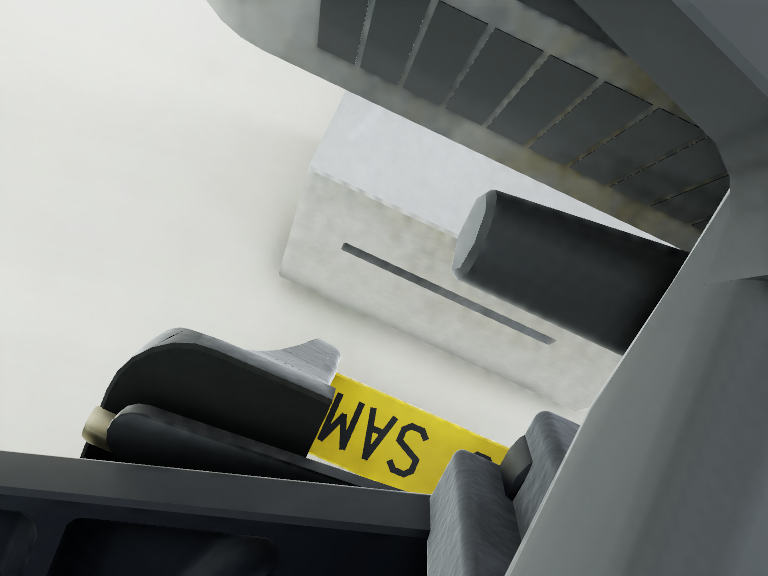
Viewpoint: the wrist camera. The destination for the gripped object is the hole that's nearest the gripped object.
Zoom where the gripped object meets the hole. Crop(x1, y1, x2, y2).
crop(200, 126, 650, 576)
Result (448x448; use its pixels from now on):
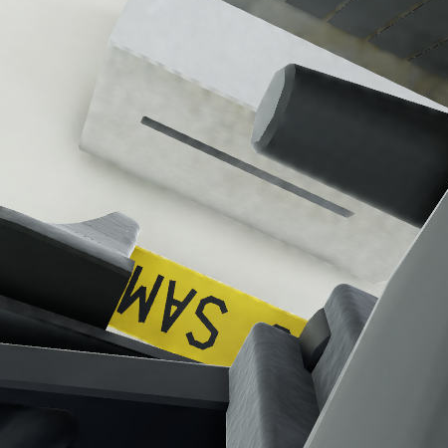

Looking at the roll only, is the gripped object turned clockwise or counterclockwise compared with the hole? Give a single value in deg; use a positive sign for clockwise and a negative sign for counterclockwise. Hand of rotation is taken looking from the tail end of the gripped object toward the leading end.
-1

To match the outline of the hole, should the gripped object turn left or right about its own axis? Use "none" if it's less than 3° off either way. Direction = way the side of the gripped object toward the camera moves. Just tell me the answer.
none

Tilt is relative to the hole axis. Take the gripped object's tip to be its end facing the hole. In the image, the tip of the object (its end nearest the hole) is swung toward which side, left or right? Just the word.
right

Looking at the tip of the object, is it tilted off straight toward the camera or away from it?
Toward

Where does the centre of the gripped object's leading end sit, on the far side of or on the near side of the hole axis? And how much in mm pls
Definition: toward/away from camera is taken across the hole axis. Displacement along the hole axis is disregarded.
near side, 0.6 mm

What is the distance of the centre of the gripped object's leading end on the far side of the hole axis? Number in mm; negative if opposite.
-0.6
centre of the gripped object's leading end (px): [238, 290]
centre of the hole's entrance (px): [247, 168]
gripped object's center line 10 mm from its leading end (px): [219, 334]
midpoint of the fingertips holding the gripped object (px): [232, 302]
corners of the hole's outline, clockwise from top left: [143, 115], [356, 213], [347, 218], [140, 122]
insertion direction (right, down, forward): [0.37, -0.87, 0.33]
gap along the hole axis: 26.1 mm
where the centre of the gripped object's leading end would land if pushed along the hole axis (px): [280, 179]
